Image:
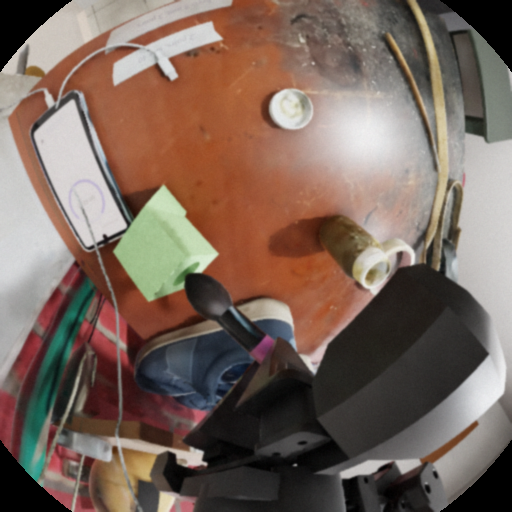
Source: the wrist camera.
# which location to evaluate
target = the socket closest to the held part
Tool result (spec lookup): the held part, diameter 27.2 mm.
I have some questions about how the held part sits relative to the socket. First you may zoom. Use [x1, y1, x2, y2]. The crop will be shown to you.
[140, 200, 290, 350]
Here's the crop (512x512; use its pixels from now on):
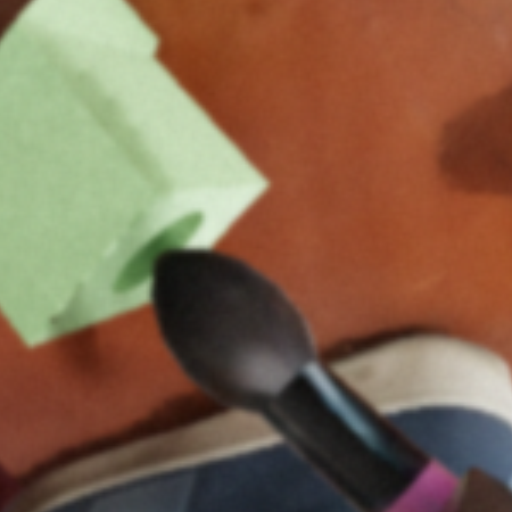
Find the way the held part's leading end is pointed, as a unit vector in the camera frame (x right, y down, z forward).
[-0.74, -0.64, 0.21]
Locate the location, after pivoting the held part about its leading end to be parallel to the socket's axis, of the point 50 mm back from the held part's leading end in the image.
(321, 431)
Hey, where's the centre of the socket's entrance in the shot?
(158, 253)
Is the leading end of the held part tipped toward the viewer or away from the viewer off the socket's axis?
away
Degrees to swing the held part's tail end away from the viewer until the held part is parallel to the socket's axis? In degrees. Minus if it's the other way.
8
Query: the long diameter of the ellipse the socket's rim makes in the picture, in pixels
120 px
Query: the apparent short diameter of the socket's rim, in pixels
29 px
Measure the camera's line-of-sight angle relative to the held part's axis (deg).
68°
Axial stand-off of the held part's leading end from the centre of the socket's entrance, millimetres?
3.9 mm
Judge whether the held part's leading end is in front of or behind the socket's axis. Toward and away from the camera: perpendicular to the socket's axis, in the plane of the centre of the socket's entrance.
in front
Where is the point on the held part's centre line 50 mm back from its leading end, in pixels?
(328, 423)
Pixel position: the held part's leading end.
(162, 258)
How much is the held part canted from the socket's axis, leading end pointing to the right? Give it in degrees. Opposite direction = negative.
-2
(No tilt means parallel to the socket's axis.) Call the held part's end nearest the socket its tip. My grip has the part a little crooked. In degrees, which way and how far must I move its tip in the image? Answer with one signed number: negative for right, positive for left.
-2°
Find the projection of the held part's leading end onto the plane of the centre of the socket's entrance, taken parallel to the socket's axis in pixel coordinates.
(151, 244)
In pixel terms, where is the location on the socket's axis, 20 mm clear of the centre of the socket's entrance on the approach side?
(215, 318)
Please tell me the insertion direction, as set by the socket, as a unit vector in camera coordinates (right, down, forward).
[-0.69, -0.72, 0.09]
